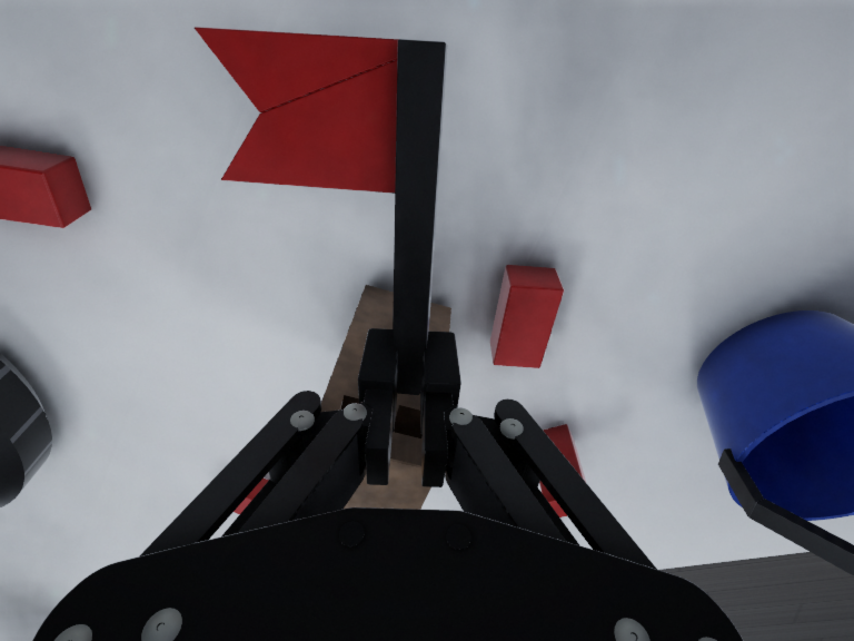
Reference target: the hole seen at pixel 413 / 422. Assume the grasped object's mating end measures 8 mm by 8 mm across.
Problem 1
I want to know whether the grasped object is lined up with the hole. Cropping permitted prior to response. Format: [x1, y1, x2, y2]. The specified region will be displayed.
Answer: [280, 240, 530, 490]
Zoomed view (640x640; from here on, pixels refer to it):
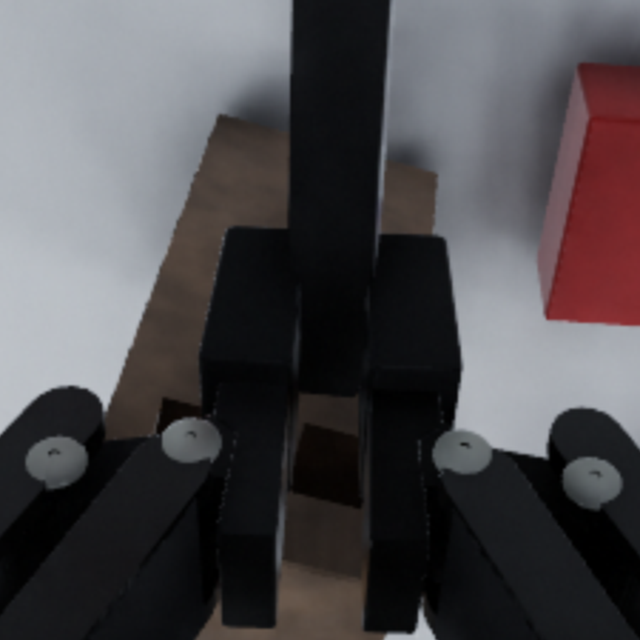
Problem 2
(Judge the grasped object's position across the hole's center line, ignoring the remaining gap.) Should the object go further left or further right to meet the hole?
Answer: right
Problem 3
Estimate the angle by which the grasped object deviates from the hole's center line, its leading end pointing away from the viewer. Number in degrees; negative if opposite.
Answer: -4.3
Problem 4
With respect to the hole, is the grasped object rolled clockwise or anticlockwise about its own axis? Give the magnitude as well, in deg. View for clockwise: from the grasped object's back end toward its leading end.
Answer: clockwise, 0.4°
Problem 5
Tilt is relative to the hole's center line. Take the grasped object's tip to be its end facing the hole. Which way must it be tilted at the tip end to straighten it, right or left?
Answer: left
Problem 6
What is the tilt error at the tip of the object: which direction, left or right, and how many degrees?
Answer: Right, 13.1°
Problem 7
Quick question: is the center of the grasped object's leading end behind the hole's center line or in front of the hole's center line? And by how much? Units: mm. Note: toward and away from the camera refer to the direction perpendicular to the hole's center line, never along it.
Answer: in front, 7 mm
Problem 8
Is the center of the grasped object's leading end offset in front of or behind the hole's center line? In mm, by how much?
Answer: in front, 7 mm
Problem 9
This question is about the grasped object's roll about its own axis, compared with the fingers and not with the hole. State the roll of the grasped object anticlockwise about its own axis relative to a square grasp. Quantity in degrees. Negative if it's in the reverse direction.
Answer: -4.9
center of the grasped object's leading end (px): (329, 379)
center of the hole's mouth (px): (339, 466)
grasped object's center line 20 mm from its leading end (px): (336, 208)
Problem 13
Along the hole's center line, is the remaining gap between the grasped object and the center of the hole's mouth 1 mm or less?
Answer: no
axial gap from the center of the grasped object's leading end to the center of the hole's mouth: 19 mm
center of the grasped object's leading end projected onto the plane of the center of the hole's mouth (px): (288, 497)
